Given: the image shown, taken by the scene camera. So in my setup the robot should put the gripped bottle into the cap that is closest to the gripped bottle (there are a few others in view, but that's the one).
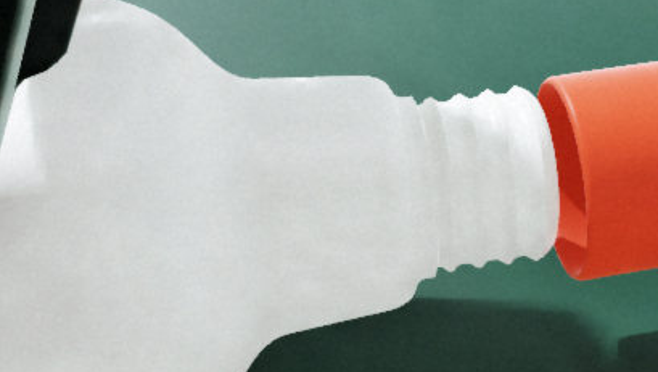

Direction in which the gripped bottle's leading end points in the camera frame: [0.99, -0.13, 0.03]
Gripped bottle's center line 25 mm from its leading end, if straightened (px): (361, 199)
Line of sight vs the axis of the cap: 77°
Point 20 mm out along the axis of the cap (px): (420, 201)
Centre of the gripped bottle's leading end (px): (538, 172)
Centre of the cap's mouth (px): (559, 179)
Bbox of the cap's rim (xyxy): [536, 86, 587, 273]
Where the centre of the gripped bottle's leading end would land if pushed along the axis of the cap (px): (561, 168)

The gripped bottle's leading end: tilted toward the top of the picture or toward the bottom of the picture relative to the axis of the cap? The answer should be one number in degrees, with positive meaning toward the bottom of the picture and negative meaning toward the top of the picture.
1
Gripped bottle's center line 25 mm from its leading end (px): (361, 195)
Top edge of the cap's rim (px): (545, 85)

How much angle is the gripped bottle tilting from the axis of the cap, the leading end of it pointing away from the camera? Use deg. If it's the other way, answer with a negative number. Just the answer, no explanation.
1
